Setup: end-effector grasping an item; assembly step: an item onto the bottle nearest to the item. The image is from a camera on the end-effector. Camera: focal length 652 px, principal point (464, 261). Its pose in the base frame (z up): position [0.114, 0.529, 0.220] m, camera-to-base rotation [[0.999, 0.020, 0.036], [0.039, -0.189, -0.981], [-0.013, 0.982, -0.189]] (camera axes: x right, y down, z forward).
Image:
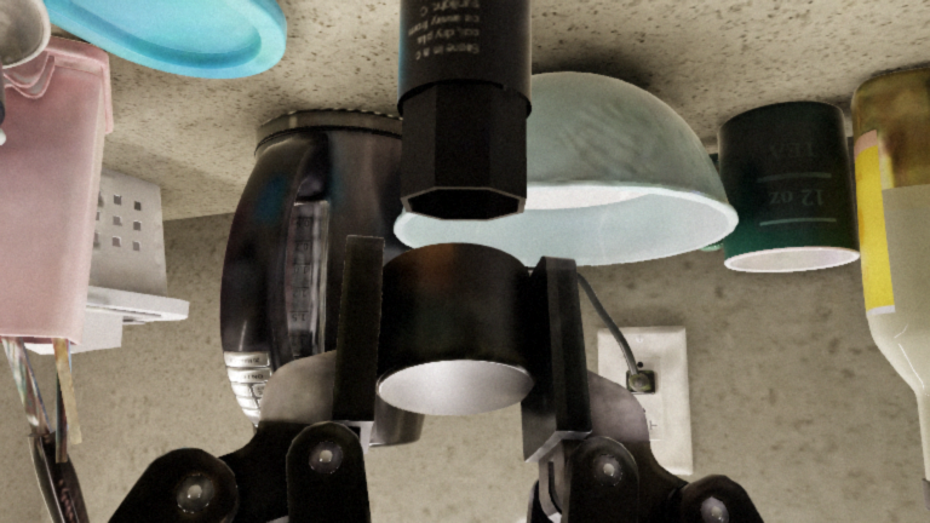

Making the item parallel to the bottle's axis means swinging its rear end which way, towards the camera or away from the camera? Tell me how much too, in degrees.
20.4° away

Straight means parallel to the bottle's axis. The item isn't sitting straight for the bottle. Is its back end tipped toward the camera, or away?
Toward

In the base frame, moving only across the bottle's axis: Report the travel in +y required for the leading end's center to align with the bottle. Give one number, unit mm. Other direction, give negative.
5.7

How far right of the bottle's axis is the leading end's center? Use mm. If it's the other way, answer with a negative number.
-2.0

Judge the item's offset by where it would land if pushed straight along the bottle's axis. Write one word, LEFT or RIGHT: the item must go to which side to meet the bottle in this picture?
RIGHT

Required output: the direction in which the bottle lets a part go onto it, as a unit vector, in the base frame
[0.00, 0.00, -1.00]

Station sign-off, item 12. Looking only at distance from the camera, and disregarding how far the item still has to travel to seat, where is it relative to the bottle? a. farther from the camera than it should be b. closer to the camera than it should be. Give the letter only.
a

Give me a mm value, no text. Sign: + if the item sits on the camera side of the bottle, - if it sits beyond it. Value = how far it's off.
-5.7

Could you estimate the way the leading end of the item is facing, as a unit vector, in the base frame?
[-0.02, -0.35, -0.94]

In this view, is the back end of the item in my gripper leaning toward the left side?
No

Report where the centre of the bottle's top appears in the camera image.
(463, 205)

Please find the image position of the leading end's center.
(453, 282)

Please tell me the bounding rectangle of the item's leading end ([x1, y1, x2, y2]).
[376, 240, 530, 317]

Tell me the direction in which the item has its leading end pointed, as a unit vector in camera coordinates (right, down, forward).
[-0.02, -0.85, 0.52]

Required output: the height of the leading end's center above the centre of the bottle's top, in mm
16.0

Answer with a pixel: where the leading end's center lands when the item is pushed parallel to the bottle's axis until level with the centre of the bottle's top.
(454, 212)
